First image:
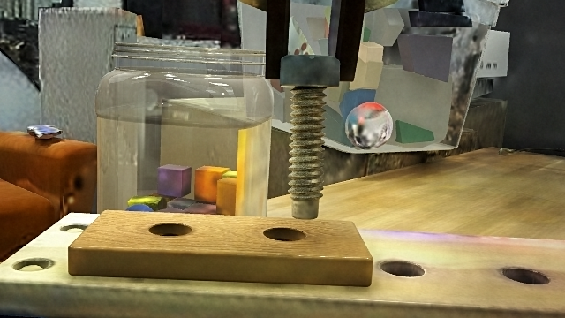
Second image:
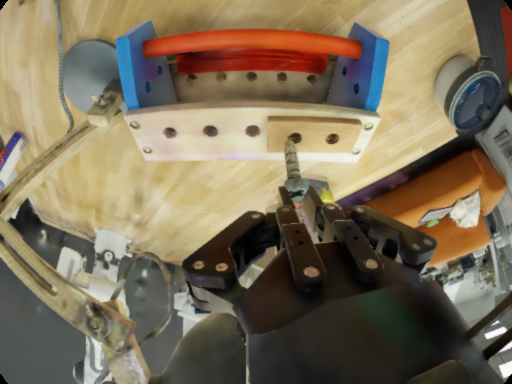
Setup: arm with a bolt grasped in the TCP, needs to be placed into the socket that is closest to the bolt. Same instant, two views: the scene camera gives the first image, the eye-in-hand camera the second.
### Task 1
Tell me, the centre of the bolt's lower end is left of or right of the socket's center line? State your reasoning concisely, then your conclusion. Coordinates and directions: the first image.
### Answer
Leading end at (304, 217), socket at (285, 234)
Gap along the axis ≈ 5.6 mm
Pushed straight in, it lands at (303, 234)
Its miss has a component of 18.7 px right
Scale that way ≈ 3.11 px/mm
Offset = 18.7 / 3.11 = 6.0 mm
So: Right
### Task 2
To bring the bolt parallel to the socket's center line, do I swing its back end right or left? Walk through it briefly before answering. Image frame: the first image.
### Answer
Leading end at (304, 217)
50 mm back along its center line: (310, 59)
If it were straight, that would be at (315, 59)
The difference has a component of 4.7 px left
At about 3.24 px/mm, that's 4.7 / 3.24 = 1.5 mm
Its back end leans asin(1.5 / 50) = 2° that way, so its leading end points right
So: Right
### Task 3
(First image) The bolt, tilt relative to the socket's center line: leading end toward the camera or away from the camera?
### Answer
Toward
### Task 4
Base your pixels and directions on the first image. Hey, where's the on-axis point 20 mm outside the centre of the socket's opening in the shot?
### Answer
(288, 173)
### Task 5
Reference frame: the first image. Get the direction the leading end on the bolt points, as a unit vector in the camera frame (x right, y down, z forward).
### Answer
[-0.03, 1.00, 0.09]
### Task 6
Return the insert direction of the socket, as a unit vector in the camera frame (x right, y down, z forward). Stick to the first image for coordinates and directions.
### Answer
[-0.06, 0.98, 0.18]
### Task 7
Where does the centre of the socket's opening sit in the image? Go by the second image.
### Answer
(294, 138)
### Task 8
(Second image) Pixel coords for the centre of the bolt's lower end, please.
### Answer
(289, 143)
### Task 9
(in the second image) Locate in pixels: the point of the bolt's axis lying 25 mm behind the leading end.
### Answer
(292, 166)
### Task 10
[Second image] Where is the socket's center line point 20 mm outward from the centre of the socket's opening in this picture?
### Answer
(297, 154)
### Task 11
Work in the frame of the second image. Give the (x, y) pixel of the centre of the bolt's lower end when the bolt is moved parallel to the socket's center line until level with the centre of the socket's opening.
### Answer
(288, 138)
